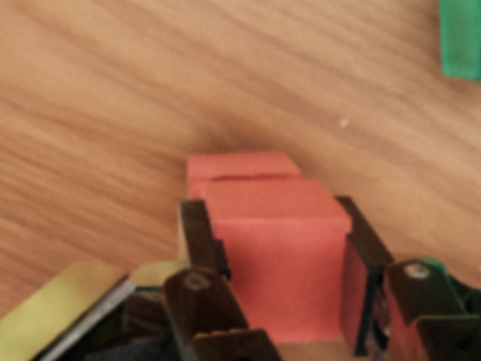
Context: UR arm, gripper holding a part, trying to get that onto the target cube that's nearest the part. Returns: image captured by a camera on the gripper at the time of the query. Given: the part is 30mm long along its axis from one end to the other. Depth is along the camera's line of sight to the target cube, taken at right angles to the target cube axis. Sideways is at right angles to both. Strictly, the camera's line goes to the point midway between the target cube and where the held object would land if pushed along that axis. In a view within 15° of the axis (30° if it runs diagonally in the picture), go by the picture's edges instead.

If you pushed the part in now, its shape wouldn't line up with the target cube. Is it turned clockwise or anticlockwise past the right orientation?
It's turned clockwise past it.
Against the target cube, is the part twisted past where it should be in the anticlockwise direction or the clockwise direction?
clockwise
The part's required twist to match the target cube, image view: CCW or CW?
CCW
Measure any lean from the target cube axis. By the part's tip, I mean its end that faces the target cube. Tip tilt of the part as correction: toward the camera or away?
As correction, the tip should be tilted 4° away from the camera.
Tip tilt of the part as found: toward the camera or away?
As found, the tip is tilted 4° toward the camera.
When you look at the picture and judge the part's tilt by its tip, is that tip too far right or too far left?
The tip is too far left.
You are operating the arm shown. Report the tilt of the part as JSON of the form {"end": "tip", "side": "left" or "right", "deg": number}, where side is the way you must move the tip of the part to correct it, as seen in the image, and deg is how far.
{"end": "tip", "side": "right", "deg": 2}
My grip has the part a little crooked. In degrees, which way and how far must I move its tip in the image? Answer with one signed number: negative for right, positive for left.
-2°
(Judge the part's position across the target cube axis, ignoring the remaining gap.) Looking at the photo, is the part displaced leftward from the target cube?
No
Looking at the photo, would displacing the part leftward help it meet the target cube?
Yes
